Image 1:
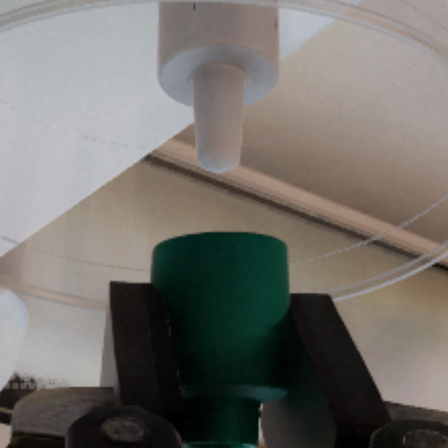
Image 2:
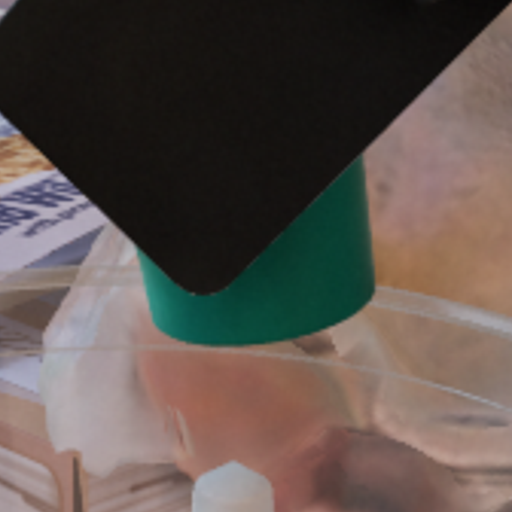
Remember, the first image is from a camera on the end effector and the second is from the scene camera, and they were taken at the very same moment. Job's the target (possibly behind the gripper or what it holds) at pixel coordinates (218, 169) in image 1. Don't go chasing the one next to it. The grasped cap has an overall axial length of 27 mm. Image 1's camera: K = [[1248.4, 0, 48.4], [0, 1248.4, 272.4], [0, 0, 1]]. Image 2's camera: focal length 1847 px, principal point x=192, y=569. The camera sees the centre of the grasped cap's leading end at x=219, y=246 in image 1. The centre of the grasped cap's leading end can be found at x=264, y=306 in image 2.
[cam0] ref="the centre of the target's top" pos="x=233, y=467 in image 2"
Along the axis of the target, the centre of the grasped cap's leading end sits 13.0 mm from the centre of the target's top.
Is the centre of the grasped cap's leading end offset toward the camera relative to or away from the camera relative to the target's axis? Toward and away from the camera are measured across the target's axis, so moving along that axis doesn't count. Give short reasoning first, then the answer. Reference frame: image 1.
Image 1: leading end at x=219, y=246, target at x=218, y=169
Image 2: leading end at x=264, y=306, target at x=233, y=467
Let g be the gap along the axis, d the offset away from image 1's camera, and s the offset to the right in image 1
s ≈ 0.1 mm
In image 1 it looks 10.3 mm out along the axis: 0.86 g + 0.5 d = 10.3
In image 2 it looks 1.9 mm across the axis (right is positive): -1.0 d = 1.9
Solving: g = 13.1 mm, d = -1.9 mm
Final answer: Toward
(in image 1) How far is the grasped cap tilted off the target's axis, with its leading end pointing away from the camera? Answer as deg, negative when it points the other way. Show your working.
If it were straight, the grasped cap would be seen about 63° from end-on
It's seen about 74° from end-on
Its back end leans 74 - 63 = 11° away from the camera, so its leading end points toward the camera
Final answer: -11
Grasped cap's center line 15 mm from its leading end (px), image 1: x=217, y=354
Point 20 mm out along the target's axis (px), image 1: x=218, y=298
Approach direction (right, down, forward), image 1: [0.06, -0.90, 0.43]
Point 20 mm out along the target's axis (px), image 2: x=242, y=211
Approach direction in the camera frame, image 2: [-0.02, 0.89, 0.45]
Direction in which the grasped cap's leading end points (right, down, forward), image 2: [0.17, 0.89, 0.42]
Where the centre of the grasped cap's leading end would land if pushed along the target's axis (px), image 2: x=258, y=469
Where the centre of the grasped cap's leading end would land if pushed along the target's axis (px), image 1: x=219, y=163
